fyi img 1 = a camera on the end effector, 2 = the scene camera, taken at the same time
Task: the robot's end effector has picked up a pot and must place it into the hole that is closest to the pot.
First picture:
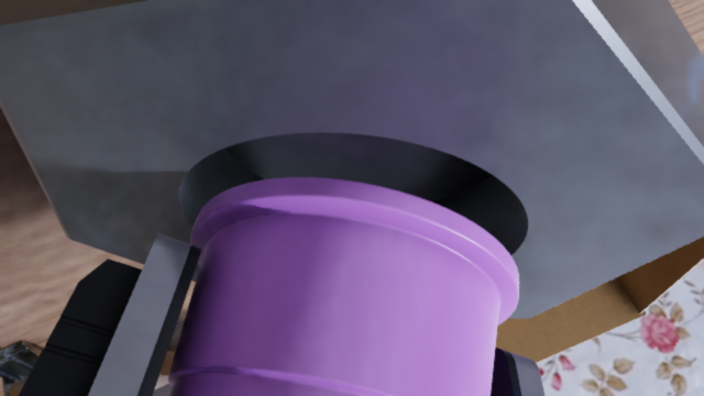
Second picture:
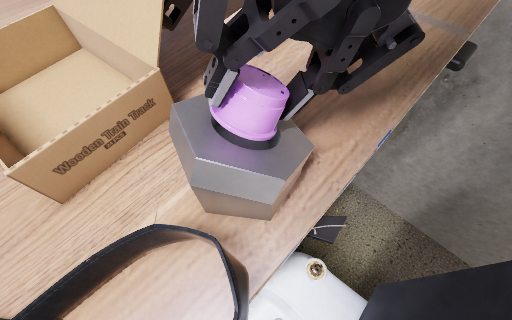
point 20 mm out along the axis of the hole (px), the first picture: [340, 343]

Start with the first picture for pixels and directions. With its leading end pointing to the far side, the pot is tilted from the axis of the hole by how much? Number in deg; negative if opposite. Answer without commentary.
4
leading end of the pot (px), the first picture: [353, 268]
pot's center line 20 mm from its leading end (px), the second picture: [253, 96]
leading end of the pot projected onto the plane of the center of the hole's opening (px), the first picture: [355, 242]
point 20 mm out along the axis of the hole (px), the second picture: [254, 105]
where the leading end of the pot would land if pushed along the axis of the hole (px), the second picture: [242, 122]

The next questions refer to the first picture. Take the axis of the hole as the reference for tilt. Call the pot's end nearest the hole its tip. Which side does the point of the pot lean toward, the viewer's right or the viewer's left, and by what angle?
The viewer's right, 5°

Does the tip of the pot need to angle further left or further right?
Further left

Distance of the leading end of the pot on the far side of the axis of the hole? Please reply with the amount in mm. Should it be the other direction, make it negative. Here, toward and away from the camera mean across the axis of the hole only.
5
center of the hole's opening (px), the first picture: [351, 230]
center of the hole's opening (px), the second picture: [247, 125]
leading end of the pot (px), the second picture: [243, 117]
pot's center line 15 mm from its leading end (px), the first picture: [337, 348]
